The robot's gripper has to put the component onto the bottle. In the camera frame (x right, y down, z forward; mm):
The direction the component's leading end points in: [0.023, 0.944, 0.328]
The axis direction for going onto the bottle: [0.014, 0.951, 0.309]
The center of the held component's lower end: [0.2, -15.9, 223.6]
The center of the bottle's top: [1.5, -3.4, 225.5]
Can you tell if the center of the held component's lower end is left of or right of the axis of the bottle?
Left

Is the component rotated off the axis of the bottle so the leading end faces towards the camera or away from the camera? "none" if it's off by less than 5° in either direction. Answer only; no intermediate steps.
none

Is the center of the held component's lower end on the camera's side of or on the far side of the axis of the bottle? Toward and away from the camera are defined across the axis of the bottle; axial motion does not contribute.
Far side

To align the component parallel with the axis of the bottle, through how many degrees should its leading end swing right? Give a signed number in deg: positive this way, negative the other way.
-1
